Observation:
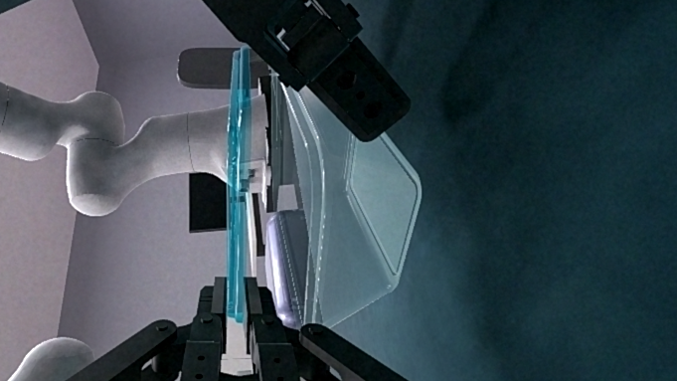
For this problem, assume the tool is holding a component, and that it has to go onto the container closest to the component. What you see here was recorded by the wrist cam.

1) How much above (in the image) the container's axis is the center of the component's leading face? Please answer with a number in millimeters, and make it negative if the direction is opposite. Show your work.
Leading end at (245, 179), container at (285, 193)
Gap along the axis ≈ 21.3 mm
Pushed straight on, it lands at (283, 176)
Its miss has a component of 17.1 px toward the top of the picture
Scale that way ≈ 1.79 px/mm
Offset = 17.1 / 1.79 = 9.6 mm
So: 9.6
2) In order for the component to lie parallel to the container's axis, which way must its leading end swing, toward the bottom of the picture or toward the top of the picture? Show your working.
Leading end at (245, 179)
10 mm back along its center line: (228, 179)
If it were straight, that would be at (228, 181)
The difference has a component of 1.7 px toward the top of the picture
At about 1.74 px/mm, that's 1.7 / 1.74 = 1.0 mm
Its rear end leans asin(1.0 / 10) = 6° that way, so its leading end points toward the bottom of the picture
So: up
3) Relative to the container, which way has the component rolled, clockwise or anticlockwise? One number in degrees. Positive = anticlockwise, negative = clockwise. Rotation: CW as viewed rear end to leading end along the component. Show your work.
Across its leading end, its midline runs from (243, 258) to (249, 70)
Matched to the container, that would run from (243, 257) to (249, 71)
So it's rolled about 1° anticlockwise
So: 1
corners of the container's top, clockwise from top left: (271, 54), (315, 165), (302, 356), (272, 205)
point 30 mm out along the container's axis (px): (232, 198)
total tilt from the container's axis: 6°
